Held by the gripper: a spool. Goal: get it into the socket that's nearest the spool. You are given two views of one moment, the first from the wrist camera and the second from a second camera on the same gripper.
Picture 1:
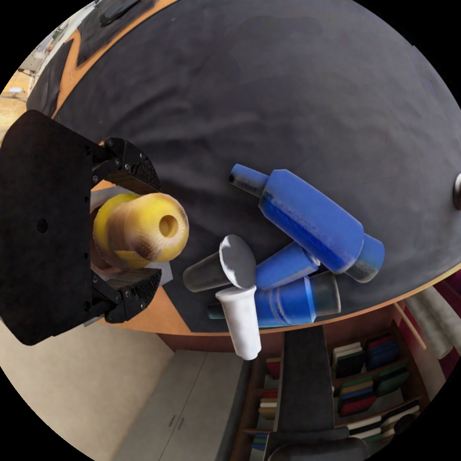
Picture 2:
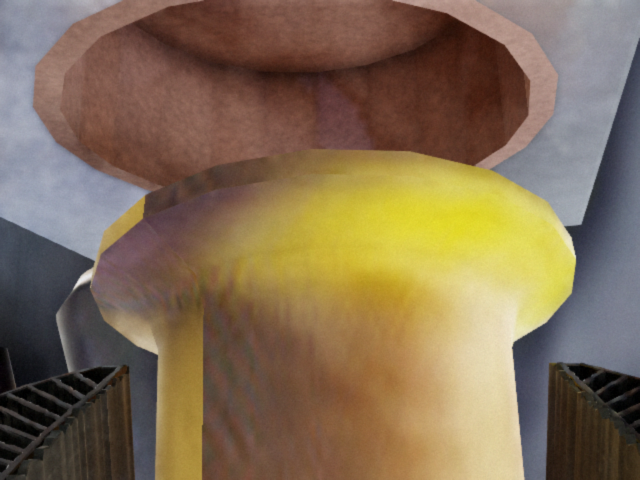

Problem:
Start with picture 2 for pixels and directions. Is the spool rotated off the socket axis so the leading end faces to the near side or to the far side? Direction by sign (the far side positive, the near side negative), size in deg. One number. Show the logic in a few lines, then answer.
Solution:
If it were straight, the spool would be seen about 77° from end-on
It's seen about 64° from end-on
Its tail end leans 77 - 64 = 13° to the near side, so its leading end points to the far side
Answer: 13
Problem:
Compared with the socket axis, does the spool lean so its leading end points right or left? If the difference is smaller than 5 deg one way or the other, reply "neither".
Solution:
neither
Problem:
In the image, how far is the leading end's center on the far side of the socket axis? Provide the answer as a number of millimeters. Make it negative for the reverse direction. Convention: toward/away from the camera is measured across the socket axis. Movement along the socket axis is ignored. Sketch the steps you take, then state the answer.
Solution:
Picture 2: leading end at (332, 286), socket at (298, 128)
Picture 1: leading end at (129, 231), socket at (114, 237)
Let g be the gap along the axis, d the offset away from picture 2's camera, and s the offset to the right in picture 2
s ≈ 5.8 mm
In picture 2 it looks 28.6 mm out along the axis: 0.9 g + 0.43 d - 0.01 s = 28.6
In picture 1 it looks 17.1 mm out along the axis: 0.44 g + 0.9 d + 0.04 s = 17.1
Solving: g = 29.9 mm, d = 4.1 mm
Answer: 4.1
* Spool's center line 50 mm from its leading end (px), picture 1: (146, 229)
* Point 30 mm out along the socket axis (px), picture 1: (126, 237)
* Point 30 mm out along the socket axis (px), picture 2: (300, 284)
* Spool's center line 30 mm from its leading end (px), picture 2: (339, 453)
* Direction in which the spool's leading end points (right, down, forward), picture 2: [-0.03, -0.87, 0.49]
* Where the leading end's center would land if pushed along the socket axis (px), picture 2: (328, 137)
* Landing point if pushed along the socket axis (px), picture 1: (117, 232)
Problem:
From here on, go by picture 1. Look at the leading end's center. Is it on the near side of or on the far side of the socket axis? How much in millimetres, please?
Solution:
Far side, 4.9 mm
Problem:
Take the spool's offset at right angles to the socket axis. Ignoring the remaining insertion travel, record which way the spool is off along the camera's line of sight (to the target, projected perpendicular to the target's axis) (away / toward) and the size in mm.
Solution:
Away, 4.9 mm
